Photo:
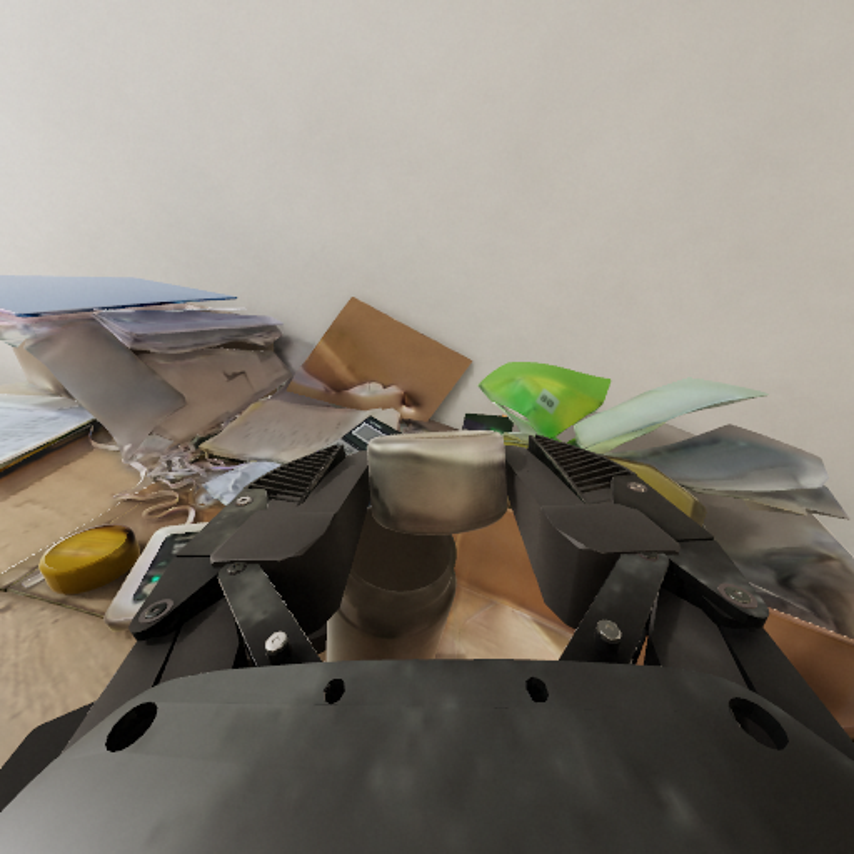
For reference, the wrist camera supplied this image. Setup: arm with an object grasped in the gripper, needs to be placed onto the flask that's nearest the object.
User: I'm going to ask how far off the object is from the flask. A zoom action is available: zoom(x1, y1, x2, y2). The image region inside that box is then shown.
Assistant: zoom(260, 360, 570, 670)
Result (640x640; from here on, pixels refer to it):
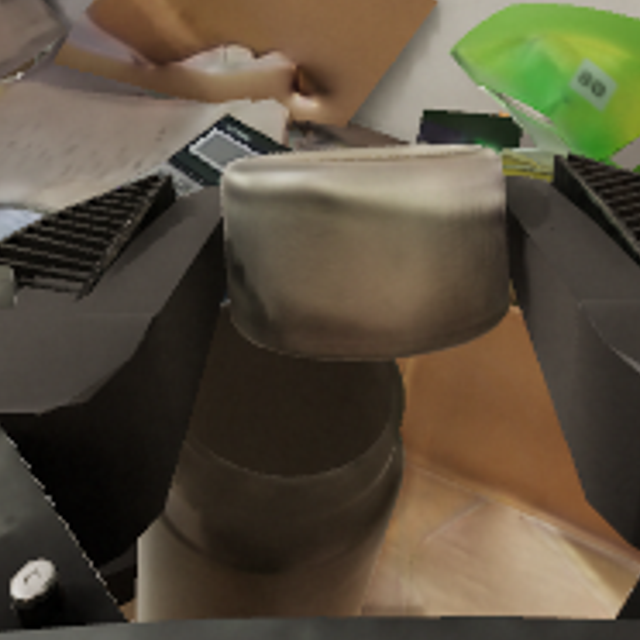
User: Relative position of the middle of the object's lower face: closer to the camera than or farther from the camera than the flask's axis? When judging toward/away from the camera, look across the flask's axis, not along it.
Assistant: Farther
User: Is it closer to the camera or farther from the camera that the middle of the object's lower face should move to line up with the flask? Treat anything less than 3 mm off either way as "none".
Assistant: Closer
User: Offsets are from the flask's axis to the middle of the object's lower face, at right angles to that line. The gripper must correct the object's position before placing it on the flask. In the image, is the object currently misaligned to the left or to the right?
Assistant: To the right
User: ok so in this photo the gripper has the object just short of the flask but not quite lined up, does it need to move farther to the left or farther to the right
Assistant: farther to the left
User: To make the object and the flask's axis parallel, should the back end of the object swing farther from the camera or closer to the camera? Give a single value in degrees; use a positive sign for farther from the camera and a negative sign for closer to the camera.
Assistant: -24
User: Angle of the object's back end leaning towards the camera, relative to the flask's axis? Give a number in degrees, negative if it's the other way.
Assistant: -24
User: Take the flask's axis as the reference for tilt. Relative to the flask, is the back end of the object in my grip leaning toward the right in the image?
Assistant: No
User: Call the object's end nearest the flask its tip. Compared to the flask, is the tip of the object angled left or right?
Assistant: Right.
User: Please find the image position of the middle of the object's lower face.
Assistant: (369, 309)
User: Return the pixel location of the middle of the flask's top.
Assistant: (286, 377)
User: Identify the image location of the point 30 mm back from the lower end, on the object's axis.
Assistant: (362, 177)
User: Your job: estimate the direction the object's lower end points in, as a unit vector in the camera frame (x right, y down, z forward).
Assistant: [0.05, 1.00, 0.02]
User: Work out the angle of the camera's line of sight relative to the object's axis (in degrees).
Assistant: 73°
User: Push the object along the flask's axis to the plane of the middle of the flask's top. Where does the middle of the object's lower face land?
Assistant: (359, 356)
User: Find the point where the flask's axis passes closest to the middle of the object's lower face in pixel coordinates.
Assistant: (294, 328)
